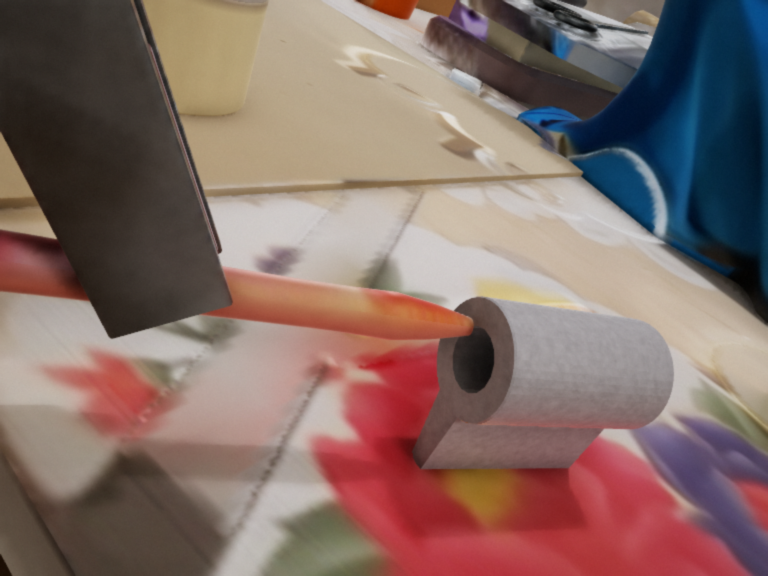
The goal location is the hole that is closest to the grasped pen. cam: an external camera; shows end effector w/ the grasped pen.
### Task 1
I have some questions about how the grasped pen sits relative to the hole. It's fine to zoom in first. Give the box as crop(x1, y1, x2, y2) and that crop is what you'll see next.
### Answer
crop(340, 230, 550, 440)
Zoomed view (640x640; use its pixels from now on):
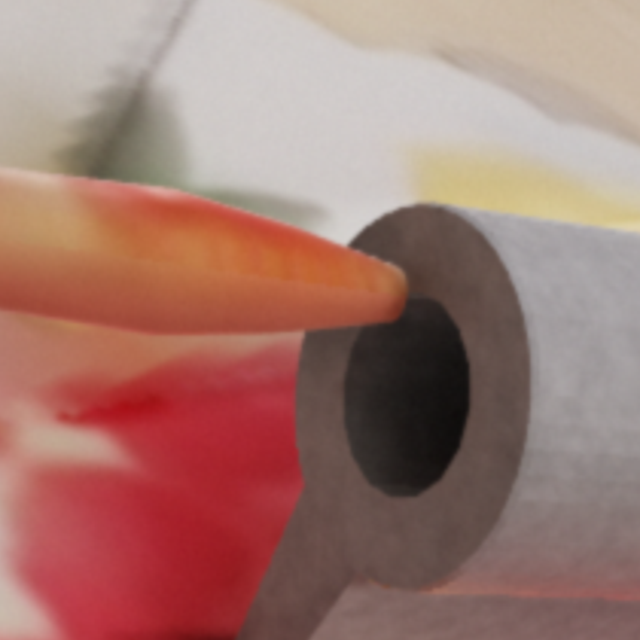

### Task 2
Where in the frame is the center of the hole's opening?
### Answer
(404, 394)

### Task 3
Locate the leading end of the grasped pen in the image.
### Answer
(391, 294)

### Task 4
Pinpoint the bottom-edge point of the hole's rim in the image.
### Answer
(394, 498)

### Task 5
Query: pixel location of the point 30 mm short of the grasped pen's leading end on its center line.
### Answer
(35, 244)

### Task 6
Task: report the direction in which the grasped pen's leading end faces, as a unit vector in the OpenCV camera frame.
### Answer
[0.89, 0.14, 0.44]

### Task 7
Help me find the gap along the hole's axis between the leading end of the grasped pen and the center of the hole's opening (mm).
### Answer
1.3 mm

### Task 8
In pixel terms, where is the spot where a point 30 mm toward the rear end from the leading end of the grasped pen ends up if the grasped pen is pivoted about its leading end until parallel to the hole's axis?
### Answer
(46, 253)

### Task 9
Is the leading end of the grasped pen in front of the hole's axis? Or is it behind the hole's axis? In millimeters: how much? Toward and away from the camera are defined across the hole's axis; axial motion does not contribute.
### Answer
behind, 1.1 mm

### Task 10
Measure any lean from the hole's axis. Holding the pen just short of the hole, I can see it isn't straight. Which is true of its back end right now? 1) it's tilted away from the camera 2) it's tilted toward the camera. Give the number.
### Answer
1

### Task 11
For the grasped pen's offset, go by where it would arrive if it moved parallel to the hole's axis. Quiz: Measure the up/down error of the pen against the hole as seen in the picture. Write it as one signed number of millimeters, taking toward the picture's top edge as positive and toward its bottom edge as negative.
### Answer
+7.5 mm

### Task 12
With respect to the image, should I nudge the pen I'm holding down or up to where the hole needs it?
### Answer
down

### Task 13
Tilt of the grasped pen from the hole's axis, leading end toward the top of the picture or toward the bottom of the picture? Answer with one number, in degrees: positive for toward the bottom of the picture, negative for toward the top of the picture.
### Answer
1

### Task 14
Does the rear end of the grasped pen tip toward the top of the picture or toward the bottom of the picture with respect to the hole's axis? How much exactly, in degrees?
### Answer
up, 1°
